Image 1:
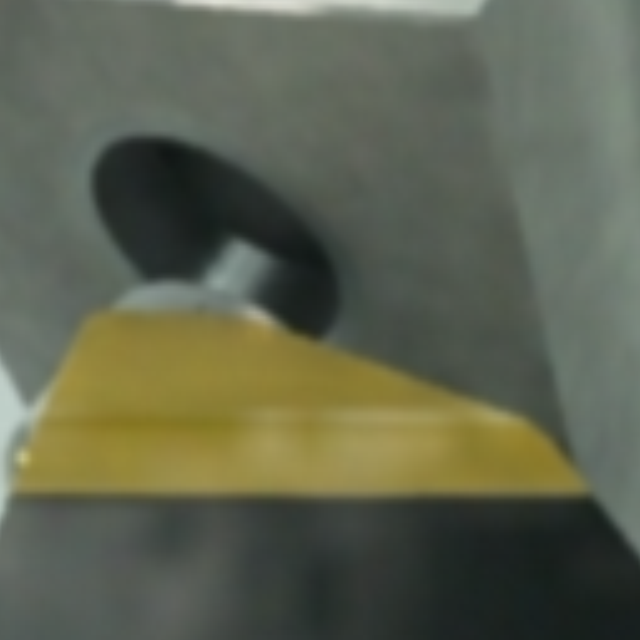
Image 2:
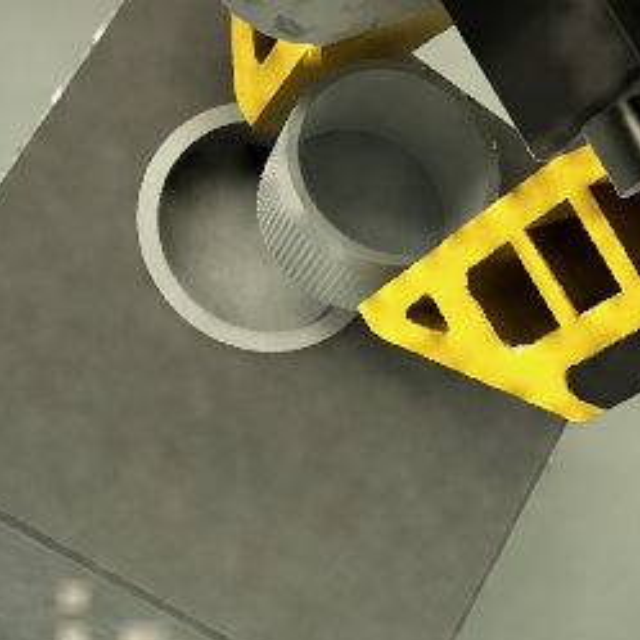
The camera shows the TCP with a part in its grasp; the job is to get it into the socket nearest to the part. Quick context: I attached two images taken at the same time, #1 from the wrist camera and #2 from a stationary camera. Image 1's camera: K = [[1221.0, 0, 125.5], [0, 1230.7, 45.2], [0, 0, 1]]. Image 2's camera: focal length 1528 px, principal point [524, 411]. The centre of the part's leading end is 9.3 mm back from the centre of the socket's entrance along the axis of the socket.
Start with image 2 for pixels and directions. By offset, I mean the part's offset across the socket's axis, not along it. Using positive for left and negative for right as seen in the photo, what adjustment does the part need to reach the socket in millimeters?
+9.8 mm
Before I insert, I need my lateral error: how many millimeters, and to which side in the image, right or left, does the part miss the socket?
9.8 mm, right
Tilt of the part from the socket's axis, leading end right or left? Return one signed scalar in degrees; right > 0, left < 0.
3
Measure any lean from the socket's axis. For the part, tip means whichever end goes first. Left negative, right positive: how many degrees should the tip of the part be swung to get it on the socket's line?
-3°
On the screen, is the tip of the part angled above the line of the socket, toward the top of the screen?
No
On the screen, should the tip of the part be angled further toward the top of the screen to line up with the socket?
Yes
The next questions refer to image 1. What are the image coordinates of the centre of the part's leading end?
[227, 381]
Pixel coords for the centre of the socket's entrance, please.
[210, 245]
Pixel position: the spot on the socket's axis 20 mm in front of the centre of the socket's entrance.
[102, 396]
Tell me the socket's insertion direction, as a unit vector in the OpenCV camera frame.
[0.54, -0.60, 0.58]
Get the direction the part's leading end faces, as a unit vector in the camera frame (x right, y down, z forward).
[0.50, -0.51, 0.69]
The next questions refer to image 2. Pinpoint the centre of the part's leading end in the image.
[355, 217]
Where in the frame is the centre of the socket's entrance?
[266, 226]
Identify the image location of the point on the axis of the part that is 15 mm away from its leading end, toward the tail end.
[385, 175]
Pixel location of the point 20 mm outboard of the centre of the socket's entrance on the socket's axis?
[306, 192]
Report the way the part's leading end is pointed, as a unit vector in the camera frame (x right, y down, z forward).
[-0.35, 0.24, 0.91]
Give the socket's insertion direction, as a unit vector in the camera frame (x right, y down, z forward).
[-0.41, 0.10, 0.91]
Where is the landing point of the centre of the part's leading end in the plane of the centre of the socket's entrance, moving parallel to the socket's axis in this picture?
[335, 232]
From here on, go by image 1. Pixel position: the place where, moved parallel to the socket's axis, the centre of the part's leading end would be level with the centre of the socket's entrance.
[271, 312]
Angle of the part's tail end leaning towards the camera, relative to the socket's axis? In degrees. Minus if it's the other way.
8
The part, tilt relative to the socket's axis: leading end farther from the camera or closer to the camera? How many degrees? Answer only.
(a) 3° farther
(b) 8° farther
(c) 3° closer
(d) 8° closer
b
